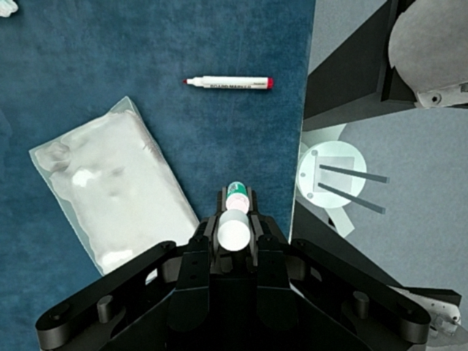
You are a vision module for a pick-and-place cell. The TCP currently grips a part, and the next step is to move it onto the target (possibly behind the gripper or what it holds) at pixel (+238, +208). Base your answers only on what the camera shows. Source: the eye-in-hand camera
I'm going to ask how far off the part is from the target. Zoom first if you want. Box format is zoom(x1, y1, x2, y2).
zoom(170, 150, 270, 250)
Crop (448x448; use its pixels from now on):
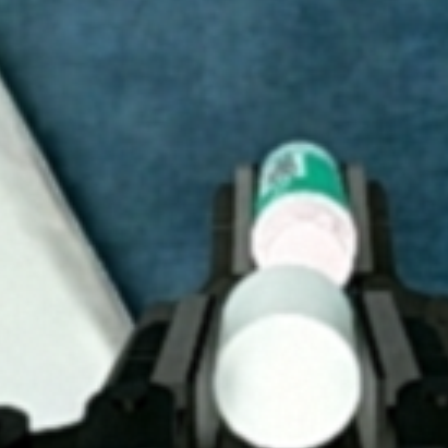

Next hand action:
Move the part 4.8 mm right and 4.2 mm toward the camera. Then slide it straight on.
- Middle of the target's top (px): (306, 263)
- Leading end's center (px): (287, 325)
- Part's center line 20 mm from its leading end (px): (287, 374)
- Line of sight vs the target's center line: 19°
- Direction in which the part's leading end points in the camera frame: [0.00, -0.17, 0.98]
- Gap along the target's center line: 24.5 mm
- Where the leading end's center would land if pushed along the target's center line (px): (286, 283)
